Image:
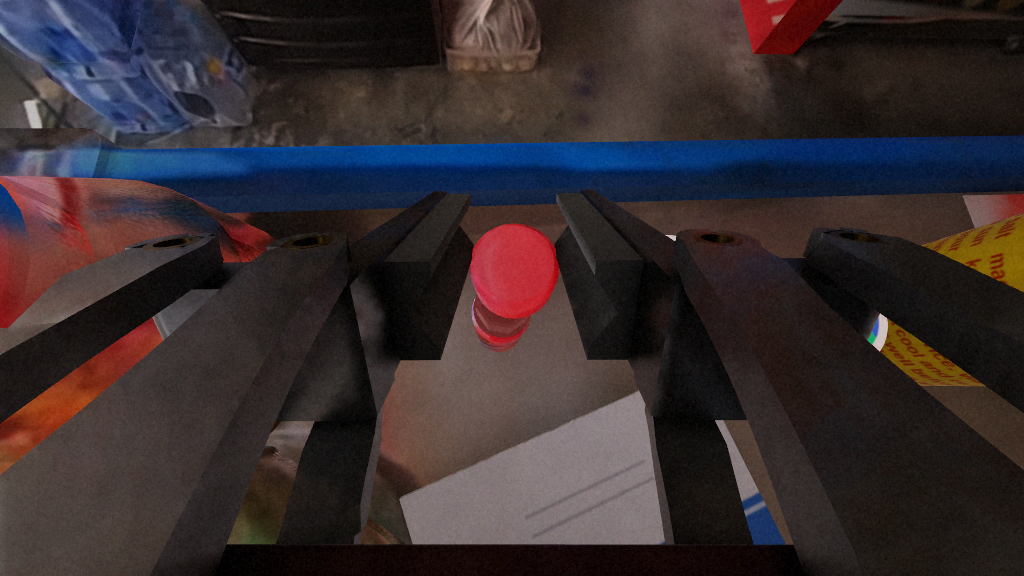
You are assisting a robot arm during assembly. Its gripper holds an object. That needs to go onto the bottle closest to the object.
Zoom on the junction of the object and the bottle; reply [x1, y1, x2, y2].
[420, 240, 580, 400]
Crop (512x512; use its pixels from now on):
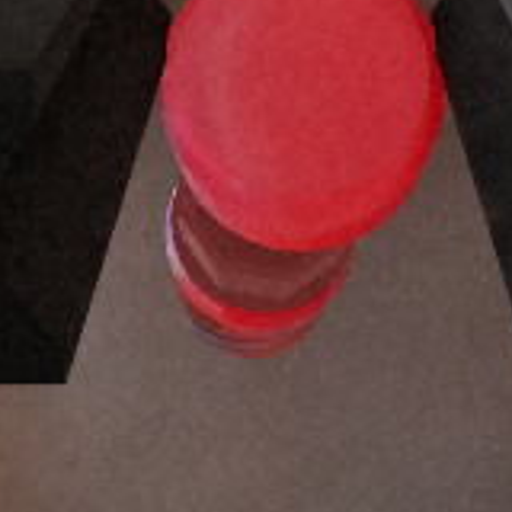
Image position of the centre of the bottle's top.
[268, 191]
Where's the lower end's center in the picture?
[301, 125]
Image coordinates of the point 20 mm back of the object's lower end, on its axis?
[301, 69]
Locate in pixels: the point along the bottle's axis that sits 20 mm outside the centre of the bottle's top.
[275, 152]
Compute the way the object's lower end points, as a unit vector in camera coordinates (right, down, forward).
[0.01, 0.25, 0.97]
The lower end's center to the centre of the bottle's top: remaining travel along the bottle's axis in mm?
Hard to tell from nearly end-on: roughly 9 to 25 mm. A look from the side would settle it.
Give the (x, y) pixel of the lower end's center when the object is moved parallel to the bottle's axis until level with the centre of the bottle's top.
[292, 163]
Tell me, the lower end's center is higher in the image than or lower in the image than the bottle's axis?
Higher
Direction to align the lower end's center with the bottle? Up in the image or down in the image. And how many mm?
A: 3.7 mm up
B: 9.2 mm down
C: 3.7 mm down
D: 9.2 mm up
C
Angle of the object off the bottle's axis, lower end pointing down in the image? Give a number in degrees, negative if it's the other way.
0
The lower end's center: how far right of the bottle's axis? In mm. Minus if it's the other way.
3.1
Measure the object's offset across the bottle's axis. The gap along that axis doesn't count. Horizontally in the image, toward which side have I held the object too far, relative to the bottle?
The right.
